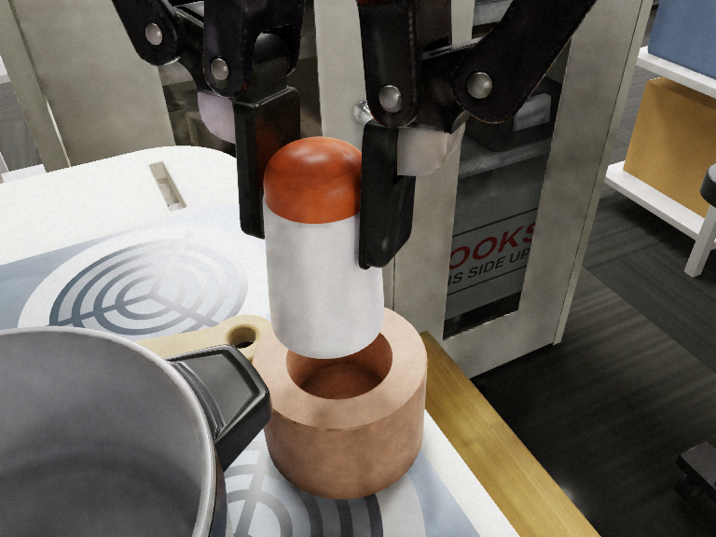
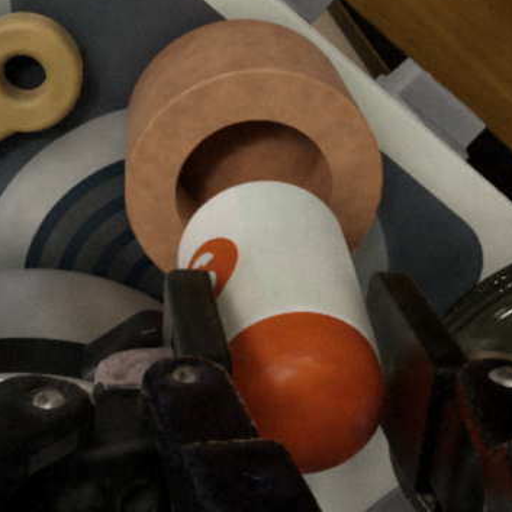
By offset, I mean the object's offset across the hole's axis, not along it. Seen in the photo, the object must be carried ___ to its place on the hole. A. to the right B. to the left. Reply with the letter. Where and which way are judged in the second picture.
A
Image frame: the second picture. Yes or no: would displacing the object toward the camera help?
Yes
